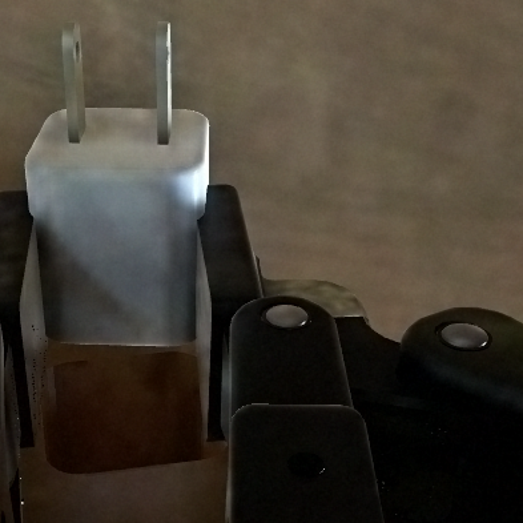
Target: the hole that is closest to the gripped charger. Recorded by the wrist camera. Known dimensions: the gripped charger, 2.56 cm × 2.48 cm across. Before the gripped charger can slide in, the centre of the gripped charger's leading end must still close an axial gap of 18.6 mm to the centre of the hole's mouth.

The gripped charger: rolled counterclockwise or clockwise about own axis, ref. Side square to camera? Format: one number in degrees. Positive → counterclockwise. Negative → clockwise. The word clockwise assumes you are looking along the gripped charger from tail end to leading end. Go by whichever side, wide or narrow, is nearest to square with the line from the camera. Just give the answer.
-7

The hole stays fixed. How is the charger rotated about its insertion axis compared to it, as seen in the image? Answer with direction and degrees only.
clockwise 14 degrees

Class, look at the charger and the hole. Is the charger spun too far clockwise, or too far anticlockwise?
clockwise

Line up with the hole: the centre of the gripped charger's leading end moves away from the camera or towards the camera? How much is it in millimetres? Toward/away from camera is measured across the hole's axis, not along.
towards, 2.6 mm

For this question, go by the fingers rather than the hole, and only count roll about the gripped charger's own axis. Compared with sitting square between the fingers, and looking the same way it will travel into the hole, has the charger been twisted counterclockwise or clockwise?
clockwise

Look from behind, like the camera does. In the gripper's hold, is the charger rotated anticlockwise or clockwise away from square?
It's rotated clockwise by 7 degrees.

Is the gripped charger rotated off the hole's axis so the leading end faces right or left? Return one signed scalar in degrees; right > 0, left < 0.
0

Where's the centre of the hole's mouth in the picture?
[130, 407]

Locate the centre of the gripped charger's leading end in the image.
[127, 304]

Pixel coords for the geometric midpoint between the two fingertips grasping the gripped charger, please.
[119, 247]

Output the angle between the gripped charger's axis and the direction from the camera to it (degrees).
59°

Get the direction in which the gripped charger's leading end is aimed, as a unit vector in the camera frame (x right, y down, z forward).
[0.01, 0.86, 0.52]

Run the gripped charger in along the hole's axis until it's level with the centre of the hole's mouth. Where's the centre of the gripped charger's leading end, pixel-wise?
[130, 398]
